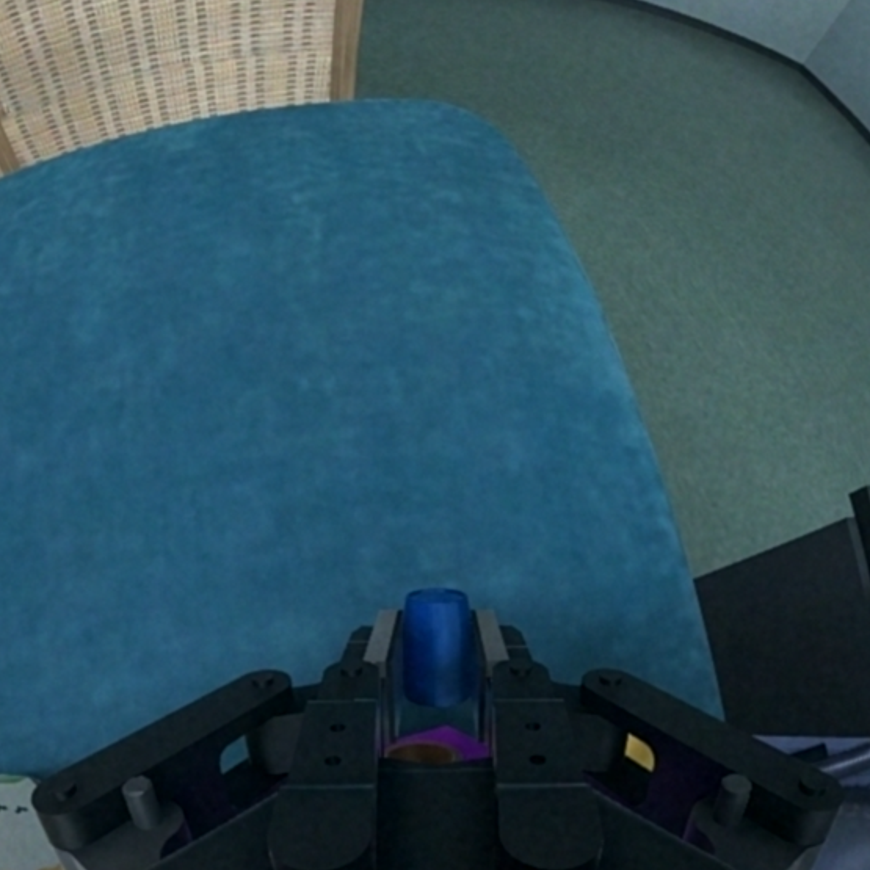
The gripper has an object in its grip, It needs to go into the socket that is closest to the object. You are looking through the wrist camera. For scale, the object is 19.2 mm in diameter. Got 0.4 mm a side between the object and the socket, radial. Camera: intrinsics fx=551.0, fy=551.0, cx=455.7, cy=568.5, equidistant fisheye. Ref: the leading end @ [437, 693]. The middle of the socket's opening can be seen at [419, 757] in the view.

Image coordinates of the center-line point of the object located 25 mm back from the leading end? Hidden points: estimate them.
[436, 609]
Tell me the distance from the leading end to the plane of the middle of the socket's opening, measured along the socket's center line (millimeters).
19 mm
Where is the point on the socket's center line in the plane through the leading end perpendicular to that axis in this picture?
[416, 697]
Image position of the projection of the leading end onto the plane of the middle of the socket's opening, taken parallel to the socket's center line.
[439, 753]
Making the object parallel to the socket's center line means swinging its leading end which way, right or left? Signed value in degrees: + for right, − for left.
1
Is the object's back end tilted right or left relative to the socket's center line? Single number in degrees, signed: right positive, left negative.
1
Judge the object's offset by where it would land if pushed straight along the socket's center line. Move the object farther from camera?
No
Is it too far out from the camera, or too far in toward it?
Too far out from the camera, 3 mm.
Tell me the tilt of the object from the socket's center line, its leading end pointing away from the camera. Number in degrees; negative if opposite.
5
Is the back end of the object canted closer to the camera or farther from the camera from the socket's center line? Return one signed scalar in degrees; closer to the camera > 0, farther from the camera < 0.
5
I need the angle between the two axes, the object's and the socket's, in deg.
5 deg
